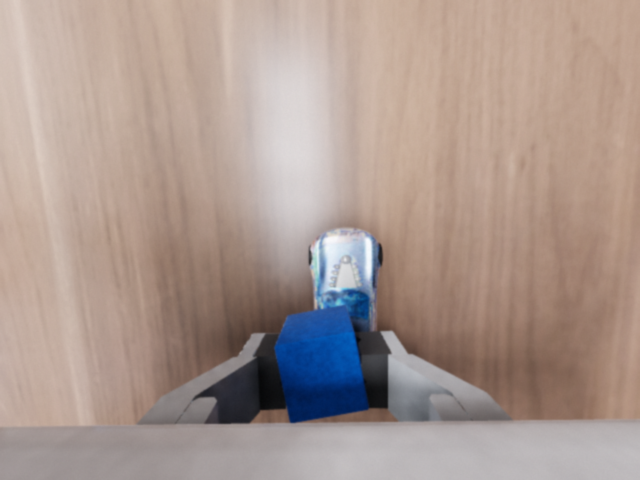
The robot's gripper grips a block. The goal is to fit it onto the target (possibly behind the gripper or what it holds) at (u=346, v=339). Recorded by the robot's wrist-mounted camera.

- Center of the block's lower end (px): (322, 338)
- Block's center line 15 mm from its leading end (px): (321, 359)
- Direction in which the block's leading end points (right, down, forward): [0.01, -0.04, 1.00]
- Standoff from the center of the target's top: 2 mm
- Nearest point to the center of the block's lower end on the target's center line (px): (346, 342)
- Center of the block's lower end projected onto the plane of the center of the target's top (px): (322, 335)

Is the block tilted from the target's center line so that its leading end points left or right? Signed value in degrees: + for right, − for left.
-3

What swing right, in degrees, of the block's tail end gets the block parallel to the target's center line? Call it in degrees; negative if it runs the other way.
-3

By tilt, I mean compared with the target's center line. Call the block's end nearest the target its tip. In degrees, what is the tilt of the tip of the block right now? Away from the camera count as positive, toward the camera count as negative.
+4°

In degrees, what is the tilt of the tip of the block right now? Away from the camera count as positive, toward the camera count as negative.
+4°

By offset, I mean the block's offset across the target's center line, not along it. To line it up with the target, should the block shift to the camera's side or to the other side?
the other side

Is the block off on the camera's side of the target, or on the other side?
the camera's side

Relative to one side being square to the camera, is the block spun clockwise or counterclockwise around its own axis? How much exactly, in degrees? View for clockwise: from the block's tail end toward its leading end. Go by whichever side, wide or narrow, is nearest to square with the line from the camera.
11° counterclockwise

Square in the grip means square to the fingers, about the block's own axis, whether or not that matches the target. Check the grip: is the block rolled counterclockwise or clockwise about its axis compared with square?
Counterclockwise
